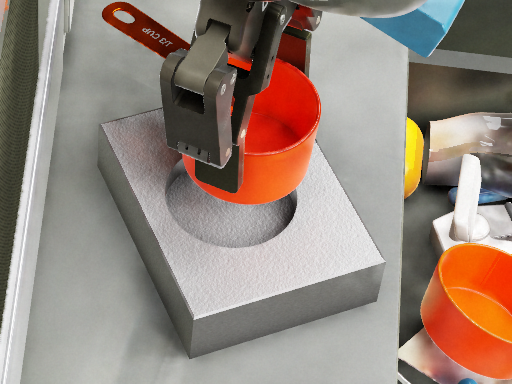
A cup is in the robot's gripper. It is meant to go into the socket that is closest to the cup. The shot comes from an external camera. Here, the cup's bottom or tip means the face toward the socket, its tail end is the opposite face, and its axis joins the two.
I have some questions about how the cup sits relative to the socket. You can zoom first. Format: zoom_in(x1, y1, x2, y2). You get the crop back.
zoom_in(50, 10, 360, 320)
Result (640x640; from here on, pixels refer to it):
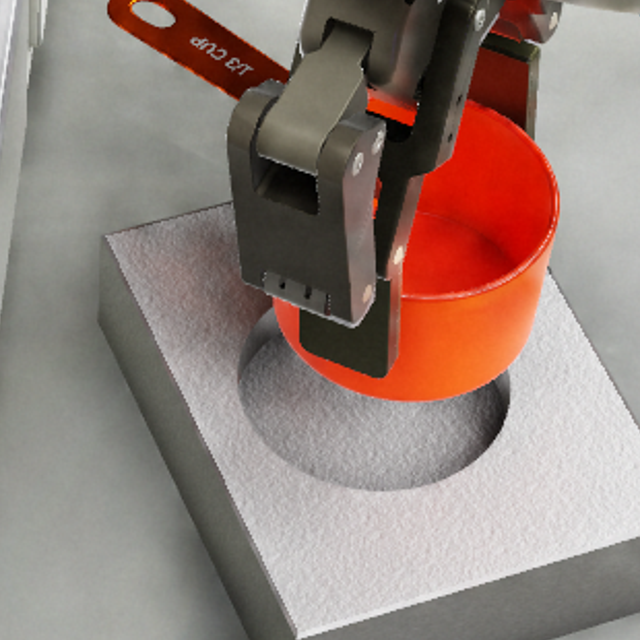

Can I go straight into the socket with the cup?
No. Move the cup 5 mm to the left and 11 mm nearer to the camera. Then push it straight in.

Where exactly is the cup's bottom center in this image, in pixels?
[403, 306]

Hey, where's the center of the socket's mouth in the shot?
[374, 381]

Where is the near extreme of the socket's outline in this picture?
[360, 490]

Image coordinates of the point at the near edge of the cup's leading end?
[391, 404]

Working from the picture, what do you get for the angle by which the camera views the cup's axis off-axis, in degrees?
41

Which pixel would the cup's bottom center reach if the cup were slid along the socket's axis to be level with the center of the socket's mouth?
[398, 348]

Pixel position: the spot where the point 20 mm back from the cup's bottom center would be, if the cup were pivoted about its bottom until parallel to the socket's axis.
[410, 250]
